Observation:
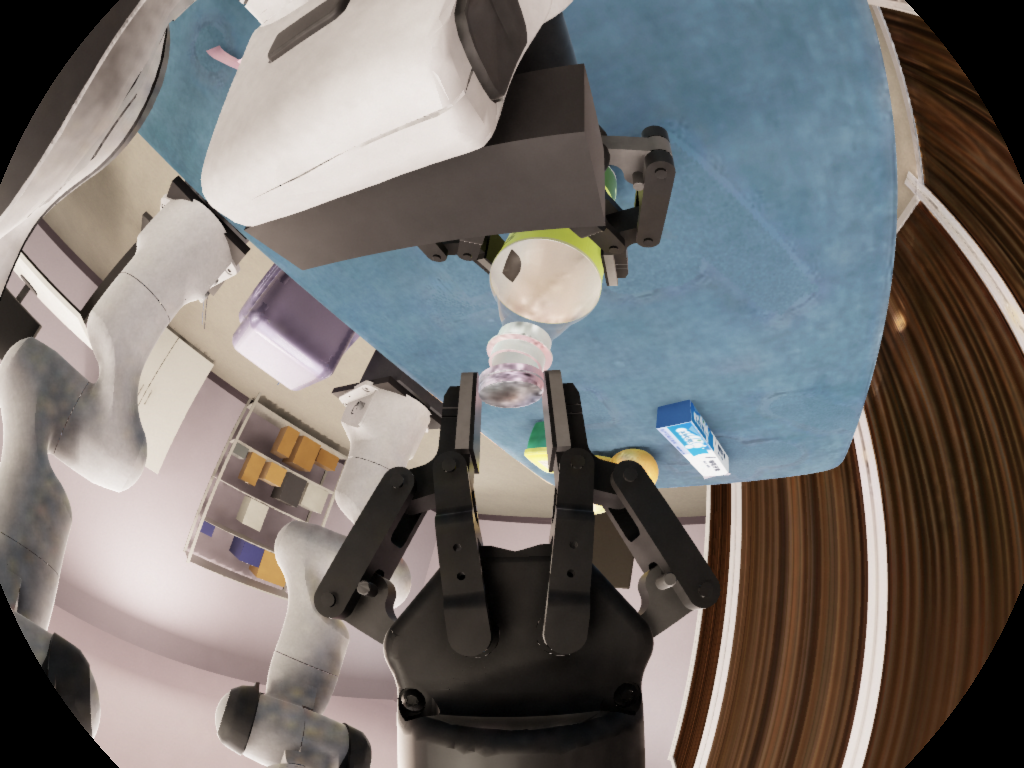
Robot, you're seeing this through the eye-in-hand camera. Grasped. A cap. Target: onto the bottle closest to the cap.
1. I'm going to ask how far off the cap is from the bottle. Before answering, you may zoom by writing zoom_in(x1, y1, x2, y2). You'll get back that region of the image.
zoom_in(440, 300, 560, 420)
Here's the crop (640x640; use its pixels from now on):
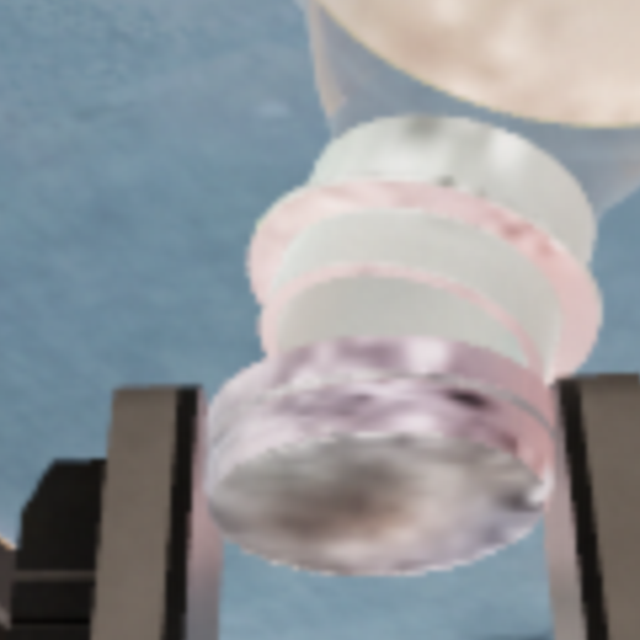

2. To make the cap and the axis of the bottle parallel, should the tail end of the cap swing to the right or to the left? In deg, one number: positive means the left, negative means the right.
15

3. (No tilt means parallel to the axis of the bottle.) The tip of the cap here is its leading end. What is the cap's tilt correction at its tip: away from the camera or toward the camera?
The tip needs 3° away from the camera.

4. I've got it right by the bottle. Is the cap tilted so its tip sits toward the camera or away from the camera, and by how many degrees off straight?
Tip toward the camera, 3°

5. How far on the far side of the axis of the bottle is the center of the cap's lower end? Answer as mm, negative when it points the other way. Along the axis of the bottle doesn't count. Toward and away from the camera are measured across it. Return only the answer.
-4

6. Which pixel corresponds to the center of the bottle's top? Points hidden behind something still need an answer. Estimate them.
(400, 358)

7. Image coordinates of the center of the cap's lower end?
(381, 420)

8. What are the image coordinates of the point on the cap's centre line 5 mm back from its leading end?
(383, 476)

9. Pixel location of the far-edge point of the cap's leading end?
(358, 497)

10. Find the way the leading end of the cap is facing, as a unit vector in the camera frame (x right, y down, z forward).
[-0.03, -0.89, 0.45]

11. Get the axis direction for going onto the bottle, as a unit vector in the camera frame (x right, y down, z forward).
[0.22, -0.82, 0.52]

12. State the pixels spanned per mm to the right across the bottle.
11.8

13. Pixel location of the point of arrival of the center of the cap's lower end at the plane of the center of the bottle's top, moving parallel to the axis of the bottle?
(405, 332)

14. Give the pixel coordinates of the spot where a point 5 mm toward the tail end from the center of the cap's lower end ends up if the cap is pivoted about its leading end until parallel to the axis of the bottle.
(367, 472)
